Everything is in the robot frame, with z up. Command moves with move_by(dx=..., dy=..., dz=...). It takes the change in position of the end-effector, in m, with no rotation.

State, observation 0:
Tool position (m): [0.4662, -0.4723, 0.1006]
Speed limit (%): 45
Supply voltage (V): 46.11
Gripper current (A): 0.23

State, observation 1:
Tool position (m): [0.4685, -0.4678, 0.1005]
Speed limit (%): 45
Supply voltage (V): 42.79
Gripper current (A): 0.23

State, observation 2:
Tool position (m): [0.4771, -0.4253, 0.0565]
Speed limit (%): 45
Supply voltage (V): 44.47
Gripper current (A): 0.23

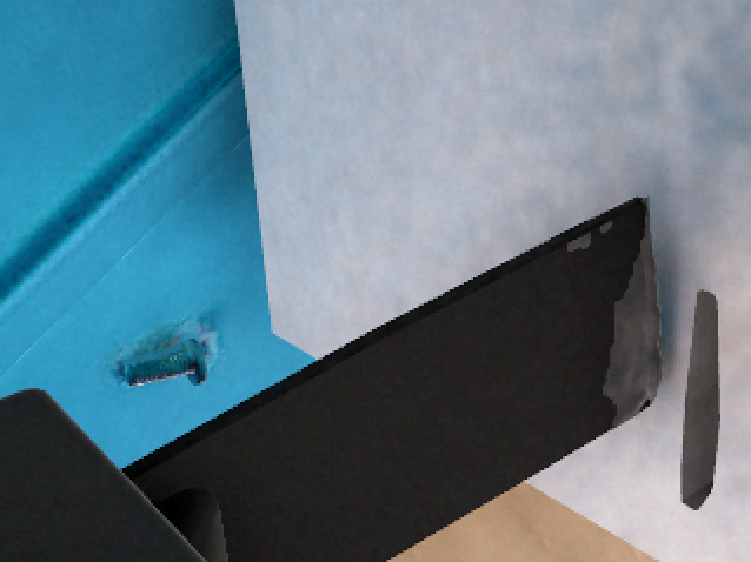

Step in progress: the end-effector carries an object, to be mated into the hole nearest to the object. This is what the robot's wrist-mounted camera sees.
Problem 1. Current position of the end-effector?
[0.4771, -0.4253, 0.0565]

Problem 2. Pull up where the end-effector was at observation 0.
[0.4662, -0.4723, 0.1006]
